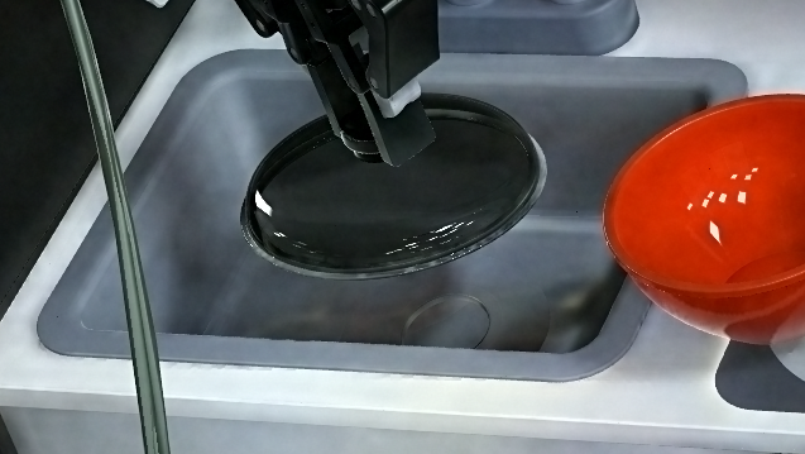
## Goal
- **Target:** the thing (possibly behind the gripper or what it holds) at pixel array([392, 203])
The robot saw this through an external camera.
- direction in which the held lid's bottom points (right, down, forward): [0.19, 0.85, 0.50]
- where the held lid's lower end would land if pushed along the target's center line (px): (401, 218)
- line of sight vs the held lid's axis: 59 deg
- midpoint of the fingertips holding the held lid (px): (386, 137)
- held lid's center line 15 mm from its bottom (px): (386, 164)
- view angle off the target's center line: 53 deg
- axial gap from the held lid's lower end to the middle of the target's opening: 11.4 mm
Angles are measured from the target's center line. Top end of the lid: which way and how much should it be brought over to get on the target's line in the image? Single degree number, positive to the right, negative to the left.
-6°
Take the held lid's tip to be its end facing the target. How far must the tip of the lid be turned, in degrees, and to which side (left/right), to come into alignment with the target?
6 degrees, right
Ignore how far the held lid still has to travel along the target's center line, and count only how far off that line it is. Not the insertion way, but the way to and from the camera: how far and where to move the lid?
11.0 mm farther from the camera
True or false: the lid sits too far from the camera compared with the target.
False
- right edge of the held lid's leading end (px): (543, 157)
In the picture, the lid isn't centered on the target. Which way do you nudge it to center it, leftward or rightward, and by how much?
Leftward, 1.6 mm
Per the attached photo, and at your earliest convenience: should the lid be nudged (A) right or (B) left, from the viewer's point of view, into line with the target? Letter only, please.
B
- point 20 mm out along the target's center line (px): (378, 165)
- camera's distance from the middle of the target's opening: 183.1 cm
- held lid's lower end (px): (393, 196)
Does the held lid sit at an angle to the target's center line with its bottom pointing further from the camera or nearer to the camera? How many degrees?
nearer, 6 deg
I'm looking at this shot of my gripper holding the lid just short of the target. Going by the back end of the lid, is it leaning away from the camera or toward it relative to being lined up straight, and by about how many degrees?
Away from the camera, 6°
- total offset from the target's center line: 11.1 mm
